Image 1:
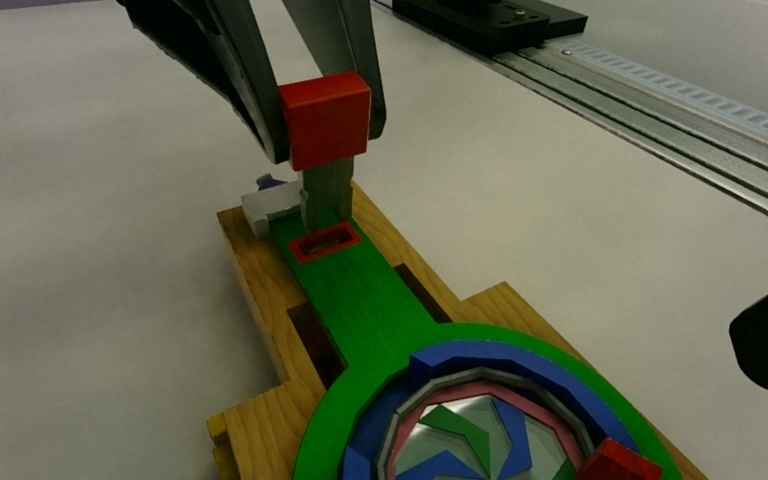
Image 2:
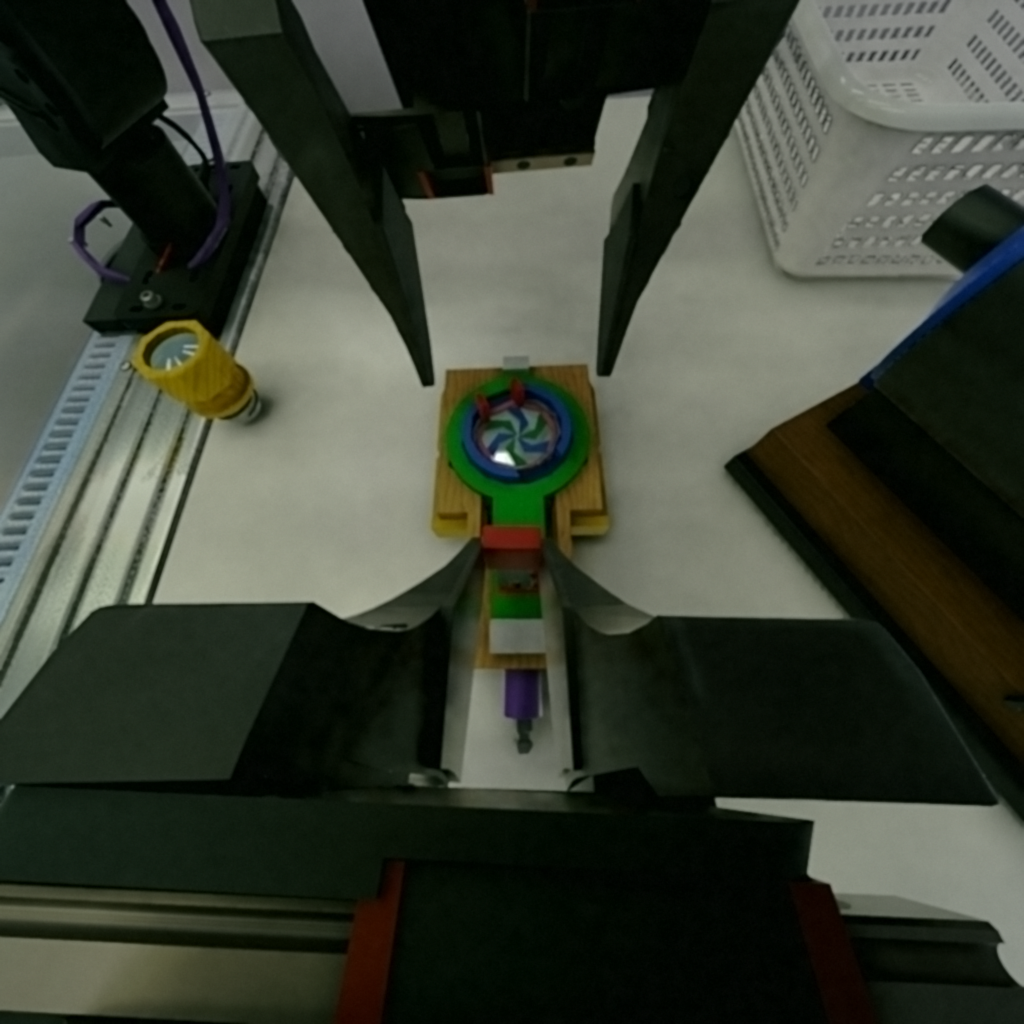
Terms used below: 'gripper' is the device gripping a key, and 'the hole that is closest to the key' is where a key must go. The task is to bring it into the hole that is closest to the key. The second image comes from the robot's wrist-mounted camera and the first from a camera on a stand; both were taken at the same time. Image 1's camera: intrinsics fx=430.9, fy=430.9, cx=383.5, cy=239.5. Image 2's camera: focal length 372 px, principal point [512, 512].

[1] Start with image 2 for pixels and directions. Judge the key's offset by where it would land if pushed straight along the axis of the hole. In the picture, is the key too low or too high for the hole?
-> It's too low in the picture.
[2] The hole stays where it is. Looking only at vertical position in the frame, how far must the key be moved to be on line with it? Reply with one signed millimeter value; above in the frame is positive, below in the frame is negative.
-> +2 mm
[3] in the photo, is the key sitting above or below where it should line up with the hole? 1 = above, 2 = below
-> 2
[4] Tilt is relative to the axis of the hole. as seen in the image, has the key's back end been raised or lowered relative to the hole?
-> it's been raised.
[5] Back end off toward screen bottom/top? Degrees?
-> Toward screen top, 10°
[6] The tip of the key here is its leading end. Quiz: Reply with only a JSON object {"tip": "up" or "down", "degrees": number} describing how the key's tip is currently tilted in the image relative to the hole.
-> {"tip": "down", "degrees": 10}
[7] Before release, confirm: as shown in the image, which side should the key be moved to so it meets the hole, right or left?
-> Right
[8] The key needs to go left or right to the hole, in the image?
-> Right
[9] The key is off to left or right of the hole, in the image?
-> Left
